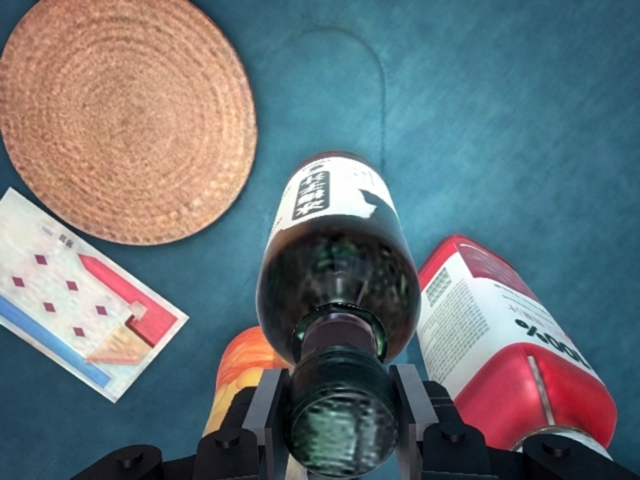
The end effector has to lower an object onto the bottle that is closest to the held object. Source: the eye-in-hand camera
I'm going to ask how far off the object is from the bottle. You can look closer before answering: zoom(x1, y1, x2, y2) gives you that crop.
zoom(230, 310, 400, 480)
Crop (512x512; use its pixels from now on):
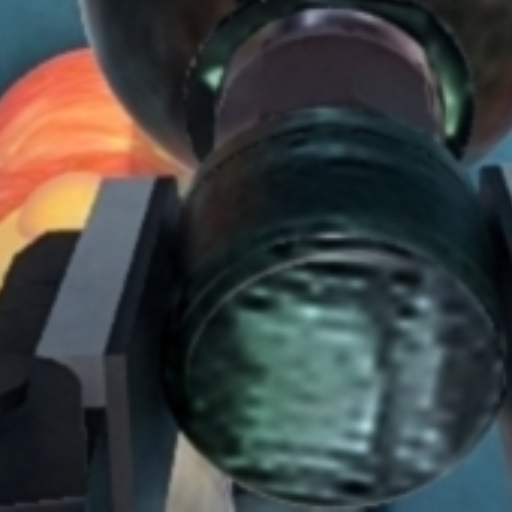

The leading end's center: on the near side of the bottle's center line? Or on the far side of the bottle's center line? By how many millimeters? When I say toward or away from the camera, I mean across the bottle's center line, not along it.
near side, 3.2 mm

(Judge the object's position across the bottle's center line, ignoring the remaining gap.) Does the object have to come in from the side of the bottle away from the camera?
No

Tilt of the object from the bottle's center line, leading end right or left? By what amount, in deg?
0°

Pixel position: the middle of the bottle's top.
(330, 201)

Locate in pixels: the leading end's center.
(330, 241)

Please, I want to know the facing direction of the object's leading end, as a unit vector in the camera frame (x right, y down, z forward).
[0.01, -0.35, 0.94]

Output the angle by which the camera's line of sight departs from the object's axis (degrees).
36°

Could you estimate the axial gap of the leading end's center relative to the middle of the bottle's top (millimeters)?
11.0 mm

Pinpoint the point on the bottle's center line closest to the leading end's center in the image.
(332, 271)

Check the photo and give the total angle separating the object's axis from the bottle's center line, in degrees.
1°
